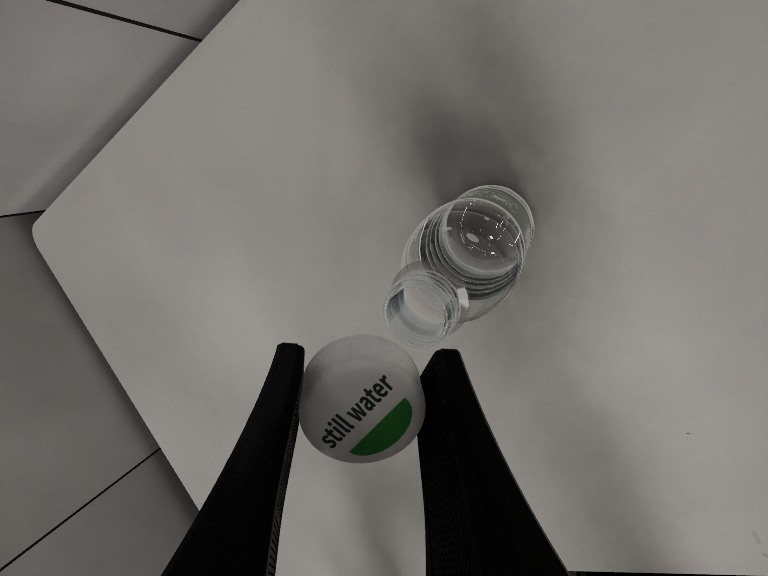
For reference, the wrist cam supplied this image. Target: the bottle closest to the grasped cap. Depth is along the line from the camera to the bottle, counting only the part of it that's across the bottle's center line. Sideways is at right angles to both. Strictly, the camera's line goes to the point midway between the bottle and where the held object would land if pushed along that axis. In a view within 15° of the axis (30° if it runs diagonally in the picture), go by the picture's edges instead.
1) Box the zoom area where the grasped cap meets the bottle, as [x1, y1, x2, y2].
[200, 180, 480, 460]
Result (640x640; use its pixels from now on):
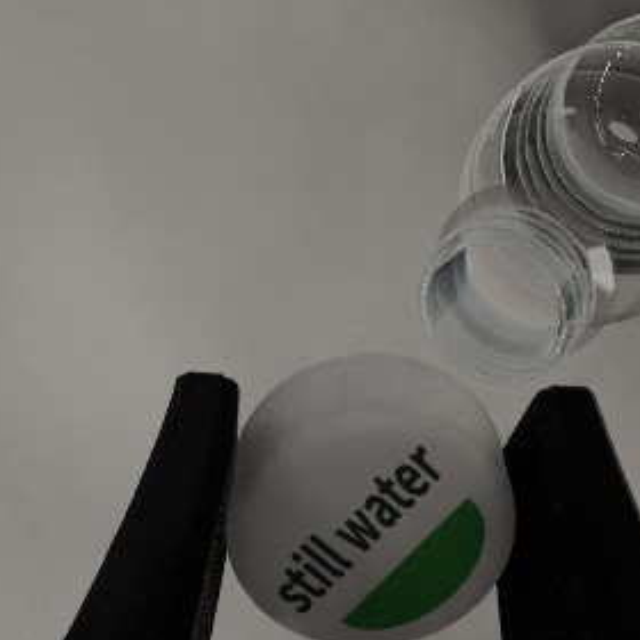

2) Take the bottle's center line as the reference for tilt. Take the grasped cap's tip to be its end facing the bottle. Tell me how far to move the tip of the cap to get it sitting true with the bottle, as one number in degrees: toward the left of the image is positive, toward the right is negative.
-23°

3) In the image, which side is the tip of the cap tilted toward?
Left

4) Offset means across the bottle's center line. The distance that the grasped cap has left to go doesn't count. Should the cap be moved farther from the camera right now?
No

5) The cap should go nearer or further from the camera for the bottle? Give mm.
Nearer, 2 mm.

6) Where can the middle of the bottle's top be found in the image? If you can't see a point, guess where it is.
(489,313)

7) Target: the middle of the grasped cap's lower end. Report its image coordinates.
(369,471)

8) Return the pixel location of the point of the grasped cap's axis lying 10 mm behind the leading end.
(371,526)

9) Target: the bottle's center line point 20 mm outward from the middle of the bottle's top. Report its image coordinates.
(442,369)

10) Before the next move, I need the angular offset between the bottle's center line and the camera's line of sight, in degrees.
30°

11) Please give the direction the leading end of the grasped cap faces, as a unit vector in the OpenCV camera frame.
[-0.08, -0.35, 0.93]

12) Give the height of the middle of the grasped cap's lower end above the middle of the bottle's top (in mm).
42 mm

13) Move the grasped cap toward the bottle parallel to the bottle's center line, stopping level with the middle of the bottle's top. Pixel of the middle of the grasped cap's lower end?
(486,328)

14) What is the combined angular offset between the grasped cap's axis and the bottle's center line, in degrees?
27°
